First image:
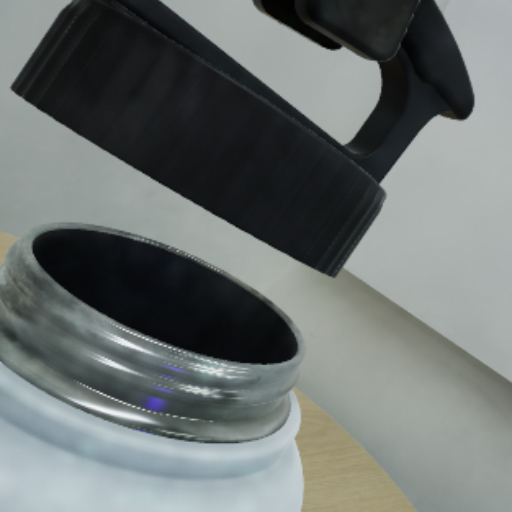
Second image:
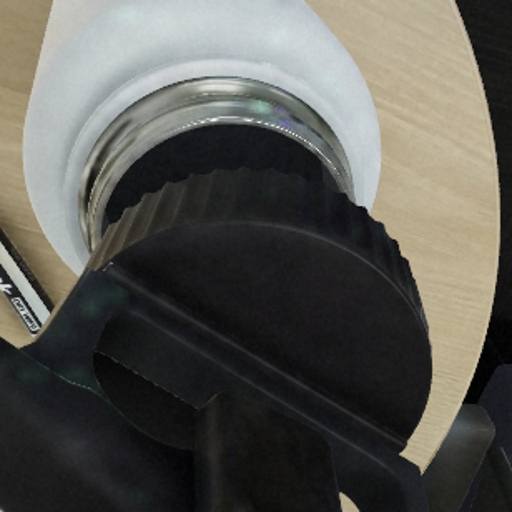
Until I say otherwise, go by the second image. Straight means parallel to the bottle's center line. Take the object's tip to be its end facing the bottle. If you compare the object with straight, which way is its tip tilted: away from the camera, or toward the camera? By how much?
Away from the camera, 2 degrees

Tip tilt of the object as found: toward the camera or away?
As found, the tip is tilted 2° away from the camera.

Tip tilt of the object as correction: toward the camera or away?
As correction, the tip should be tilted 2° toward the camera.

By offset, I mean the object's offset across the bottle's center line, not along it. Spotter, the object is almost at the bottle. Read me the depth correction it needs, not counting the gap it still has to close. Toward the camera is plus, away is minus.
+7.6 mm

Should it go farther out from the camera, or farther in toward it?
Farther in toward the camera, 7.6 mm.

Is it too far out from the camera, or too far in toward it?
Too far out from the camera, 7.6 mm.

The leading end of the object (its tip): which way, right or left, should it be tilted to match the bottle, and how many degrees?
Left, 11°
